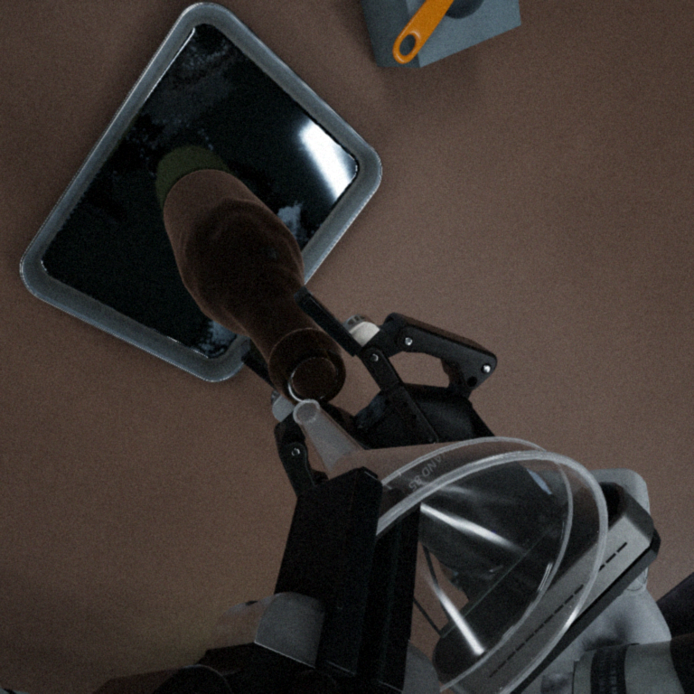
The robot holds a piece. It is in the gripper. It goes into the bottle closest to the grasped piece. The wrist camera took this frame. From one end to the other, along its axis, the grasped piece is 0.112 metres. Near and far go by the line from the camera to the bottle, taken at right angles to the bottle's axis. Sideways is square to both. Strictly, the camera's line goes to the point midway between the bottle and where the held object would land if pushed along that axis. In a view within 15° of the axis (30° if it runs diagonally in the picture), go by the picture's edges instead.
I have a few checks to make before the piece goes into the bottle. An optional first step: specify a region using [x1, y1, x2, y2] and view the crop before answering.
[230, 340, 400, 510]
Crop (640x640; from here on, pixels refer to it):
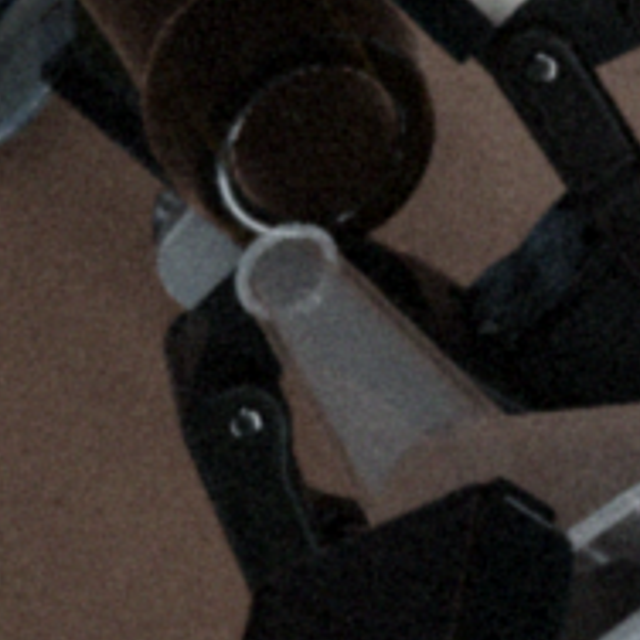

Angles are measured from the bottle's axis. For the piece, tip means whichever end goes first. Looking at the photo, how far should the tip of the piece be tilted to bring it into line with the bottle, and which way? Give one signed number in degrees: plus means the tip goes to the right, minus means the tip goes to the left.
5°

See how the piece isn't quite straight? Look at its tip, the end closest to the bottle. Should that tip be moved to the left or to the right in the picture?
Right

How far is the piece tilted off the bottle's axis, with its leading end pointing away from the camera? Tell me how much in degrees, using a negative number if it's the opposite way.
1

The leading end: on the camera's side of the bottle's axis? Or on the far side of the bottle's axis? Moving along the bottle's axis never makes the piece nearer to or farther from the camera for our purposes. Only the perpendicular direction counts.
far side
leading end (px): (285, 268)
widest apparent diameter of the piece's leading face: 111 px
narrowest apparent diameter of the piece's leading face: 87 px
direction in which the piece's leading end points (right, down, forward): [-0.43, -0.38, 0.82]
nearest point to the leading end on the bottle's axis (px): (330, 165)
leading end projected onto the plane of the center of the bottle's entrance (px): (275, 252)
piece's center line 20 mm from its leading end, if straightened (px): (340, 371)
